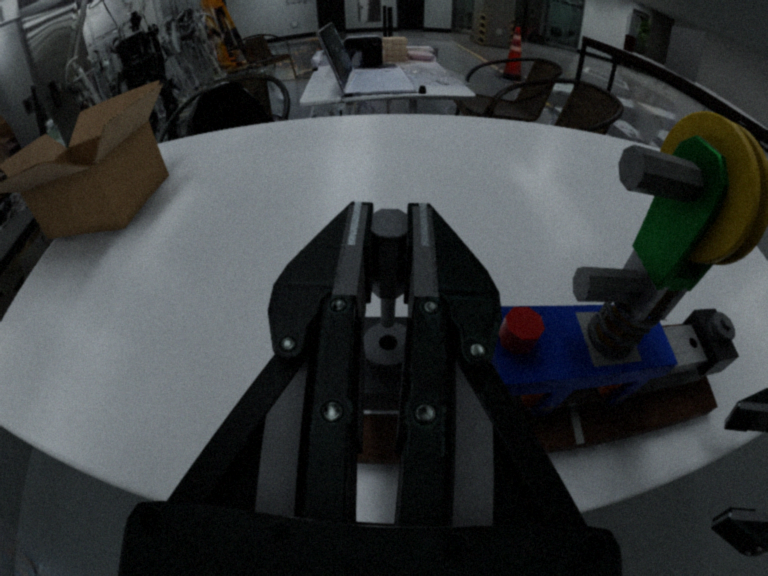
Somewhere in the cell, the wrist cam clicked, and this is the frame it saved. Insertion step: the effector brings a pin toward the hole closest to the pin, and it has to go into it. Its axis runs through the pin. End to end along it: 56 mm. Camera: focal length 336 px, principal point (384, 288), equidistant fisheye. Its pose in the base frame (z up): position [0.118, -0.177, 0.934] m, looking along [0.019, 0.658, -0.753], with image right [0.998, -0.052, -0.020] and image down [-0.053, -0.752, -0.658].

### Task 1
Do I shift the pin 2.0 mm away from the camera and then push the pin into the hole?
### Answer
No. That move goes the wrong way. Move the pin 2.0 mm towards the camera. Then push it straight in.
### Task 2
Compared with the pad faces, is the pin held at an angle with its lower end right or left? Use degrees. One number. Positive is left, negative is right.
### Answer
0
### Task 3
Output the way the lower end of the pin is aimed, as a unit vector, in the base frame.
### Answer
[-0.02, 0.03, -1.00]
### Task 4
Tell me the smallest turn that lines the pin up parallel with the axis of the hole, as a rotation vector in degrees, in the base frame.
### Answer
[-2, -1, 0]
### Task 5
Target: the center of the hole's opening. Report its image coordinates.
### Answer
(388, 342)
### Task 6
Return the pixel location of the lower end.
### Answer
(387, 323)
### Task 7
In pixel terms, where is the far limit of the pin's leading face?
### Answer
(387, 317)
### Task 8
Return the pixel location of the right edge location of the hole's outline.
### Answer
(396, 342)
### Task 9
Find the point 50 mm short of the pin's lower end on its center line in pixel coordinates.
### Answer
(389, 236)
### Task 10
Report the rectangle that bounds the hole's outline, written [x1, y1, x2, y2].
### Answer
[380, 335, 396, 349]
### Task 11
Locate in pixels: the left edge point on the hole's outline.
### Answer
(380, 342)
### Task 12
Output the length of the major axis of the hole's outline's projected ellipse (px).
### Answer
16 px
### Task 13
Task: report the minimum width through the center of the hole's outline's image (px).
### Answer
13 px
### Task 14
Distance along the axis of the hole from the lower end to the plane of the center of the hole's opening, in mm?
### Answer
12.6 mm
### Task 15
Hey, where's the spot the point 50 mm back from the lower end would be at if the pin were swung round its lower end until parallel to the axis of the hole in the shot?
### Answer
(385, 233)
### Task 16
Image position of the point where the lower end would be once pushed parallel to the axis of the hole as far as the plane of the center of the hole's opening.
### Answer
(387, 338)
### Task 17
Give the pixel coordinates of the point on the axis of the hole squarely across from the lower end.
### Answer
(387, 327)
